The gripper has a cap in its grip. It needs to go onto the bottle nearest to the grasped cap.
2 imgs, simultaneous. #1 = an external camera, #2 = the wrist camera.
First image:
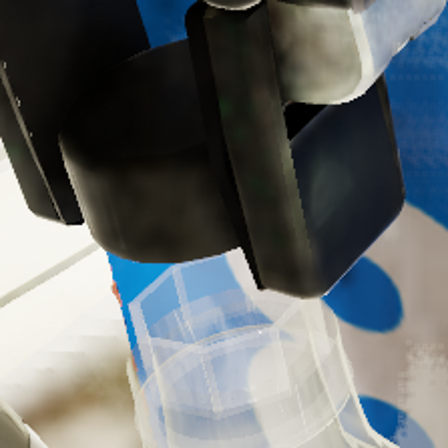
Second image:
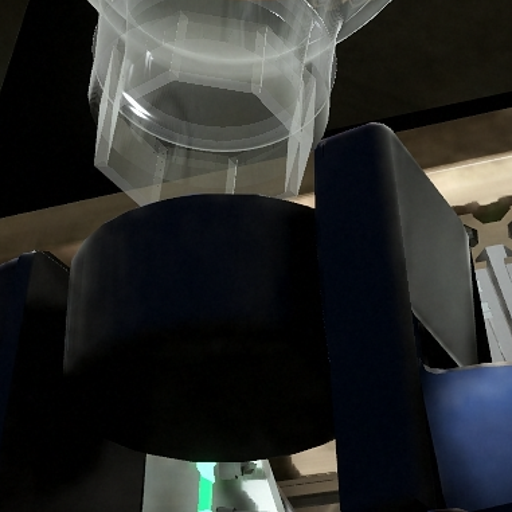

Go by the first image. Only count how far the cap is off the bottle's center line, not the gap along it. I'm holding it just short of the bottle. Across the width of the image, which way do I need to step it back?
To the left.
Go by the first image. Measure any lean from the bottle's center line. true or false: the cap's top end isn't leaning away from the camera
true
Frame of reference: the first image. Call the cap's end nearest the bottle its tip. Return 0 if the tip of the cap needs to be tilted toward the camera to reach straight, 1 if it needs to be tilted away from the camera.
0
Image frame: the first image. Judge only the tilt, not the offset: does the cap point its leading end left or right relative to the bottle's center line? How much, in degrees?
Right, 5°
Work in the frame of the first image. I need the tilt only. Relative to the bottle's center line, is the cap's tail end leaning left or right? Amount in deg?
Left, 5°
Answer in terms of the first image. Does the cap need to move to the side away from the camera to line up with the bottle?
Yes
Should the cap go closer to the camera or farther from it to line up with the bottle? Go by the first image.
Farther
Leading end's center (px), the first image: x=208, y=185
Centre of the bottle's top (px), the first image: x=221, y=295
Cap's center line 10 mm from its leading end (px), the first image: x=185, y=116
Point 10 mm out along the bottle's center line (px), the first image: x=205, y=227
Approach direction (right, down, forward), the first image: [0.15, 0.91, 0.39]
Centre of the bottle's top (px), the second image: x=200, y=153
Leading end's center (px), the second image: x=224, y=279
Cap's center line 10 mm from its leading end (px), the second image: x=224, y=371
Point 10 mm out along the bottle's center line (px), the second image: x=192, y=223
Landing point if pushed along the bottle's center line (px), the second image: x=236, y=151
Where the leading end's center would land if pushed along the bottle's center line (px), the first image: x=236, y=307
